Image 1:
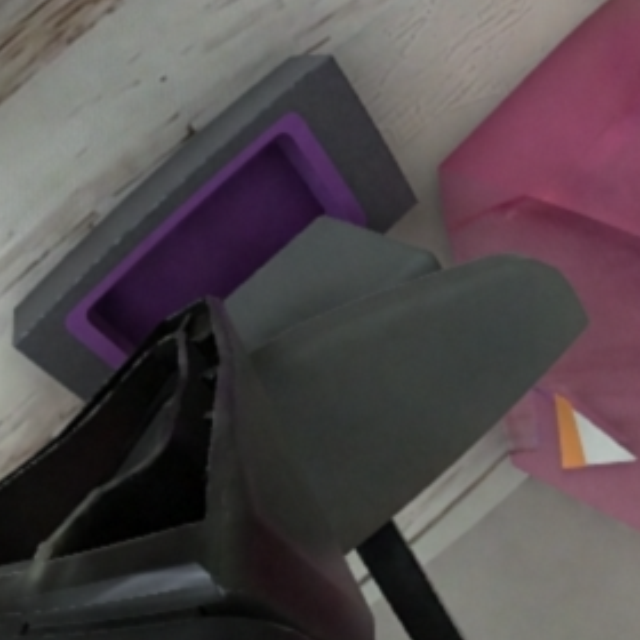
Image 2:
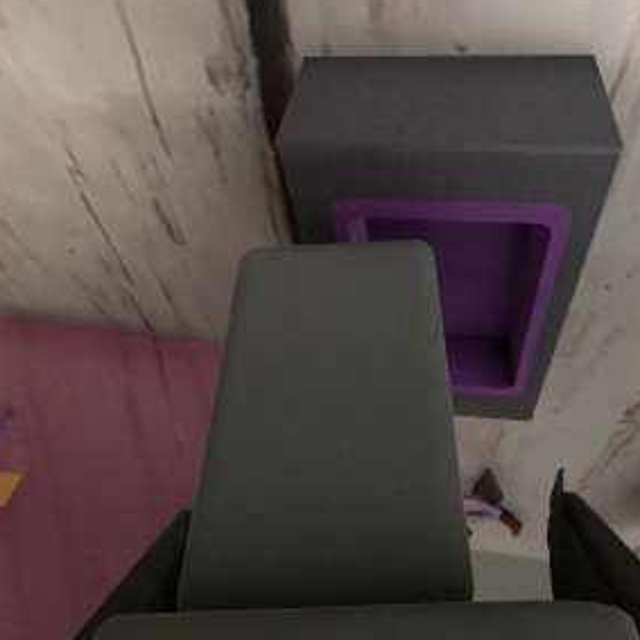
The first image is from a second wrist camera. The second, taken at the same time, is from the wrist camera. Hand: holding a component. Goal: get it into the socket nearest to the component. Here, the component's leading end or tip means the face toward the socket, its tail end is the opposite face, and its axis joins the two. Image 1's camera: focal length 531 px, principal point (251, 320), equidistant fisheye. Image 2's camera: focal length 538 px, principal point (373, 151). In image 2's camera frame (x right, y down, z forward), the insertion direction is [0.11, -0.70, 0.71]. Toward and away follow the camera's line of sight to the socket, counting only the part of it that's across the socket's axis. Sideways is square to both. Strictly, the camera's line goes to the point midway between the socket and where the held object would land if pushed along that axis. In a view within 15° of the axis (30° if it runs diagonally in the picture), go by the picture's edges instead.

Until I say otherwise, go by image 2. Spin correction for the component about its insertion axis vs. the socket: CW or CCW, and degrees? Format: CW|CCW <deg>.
CCW 2

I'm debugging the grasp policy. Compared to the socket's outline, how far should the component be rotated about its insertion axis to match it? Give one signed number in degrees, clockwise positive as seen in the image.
-2°

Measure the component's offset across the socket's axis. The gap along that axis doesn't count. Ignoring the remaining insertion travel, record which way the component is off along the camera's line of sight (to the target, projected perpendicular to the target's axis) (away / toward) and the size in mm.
Toward, 3.1 mm

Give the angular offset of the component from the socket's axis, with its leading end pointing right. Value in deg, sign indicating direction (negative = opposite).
-7

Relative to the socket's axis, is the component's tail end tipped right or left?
Right

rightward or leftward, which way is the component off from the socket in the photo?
leftward

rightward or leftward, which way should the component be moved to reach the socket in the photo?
rightward

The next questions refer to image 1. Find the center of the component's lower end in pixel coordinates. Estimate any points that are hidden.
(265, 335)

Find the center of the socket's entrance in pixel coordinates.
(226, 267)

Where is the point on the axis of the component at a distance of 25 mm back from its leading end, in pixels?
(298, 370)

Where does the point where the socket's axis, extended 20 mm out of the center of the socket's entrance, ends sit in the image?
(253, 294)

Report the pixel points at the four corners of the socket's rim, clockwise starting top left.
(81, 315), (285, 127), (354, 227), (174, 395)

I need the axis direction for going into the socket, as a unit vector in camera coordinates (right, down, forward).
[-0.38, -0.41, 0.83]

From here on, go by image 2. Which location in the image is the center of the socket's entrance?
(444, 318)

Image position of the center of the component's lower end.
(350, 329)

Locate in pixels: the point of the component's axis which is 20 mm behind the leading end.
(349, 424)

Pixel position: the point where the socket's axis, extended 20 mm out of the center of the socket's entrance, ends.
(443, 406)

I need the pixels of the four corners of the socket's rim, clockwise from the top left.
(346, 216), (554, 223), (513, 389), (375, 379)

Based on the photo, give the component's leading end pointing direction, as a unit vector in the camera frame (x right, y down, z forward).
[-0.02, -0.70, 0.71]

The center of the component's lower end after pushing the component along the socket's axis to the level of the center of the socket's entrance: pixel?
(354, 303)

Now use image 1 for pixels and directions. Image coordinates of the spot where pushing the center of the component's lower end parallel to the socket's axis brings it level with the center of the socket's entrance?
(256, 325)

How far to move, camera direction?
20.9 mm toward the camera.

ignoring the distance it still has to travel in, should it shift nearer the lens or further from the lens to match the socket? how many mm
nearer the lens, 20.9 mm
